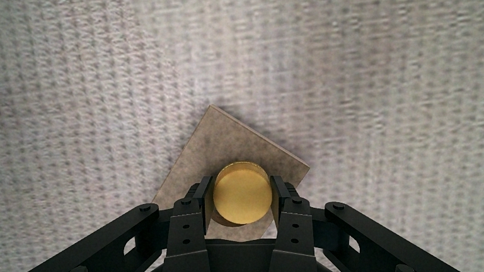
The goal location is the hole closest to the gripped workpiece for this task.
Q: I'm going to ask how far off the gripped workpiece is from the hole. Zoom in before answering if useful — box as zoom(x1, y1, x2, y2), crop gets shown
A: zoom(140, 102, 310, 272)
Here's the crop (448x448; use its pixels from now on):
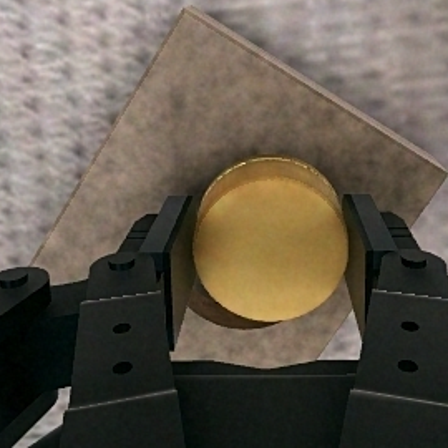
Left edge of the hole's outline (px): [165, 254]
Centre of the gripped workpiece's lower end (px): [270, 222]
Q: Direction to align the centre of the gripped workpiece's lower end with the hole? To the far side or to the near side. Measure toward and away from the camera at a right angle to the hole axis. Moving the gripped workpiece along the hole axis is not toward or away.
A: Far side
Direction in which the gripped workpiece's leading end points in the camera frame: [-0.01, -0.19, 0.98]
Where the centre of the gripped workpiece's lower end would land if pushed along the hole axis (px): [270, 218]
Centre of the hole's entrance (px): [245, 256]
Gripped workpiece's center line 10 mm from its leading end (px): [270, 238]
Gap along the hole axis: 2.8 mm
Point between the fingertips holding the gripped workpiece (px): [269, 237]
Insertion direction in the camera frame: [0.00, -0.18, 0.98]
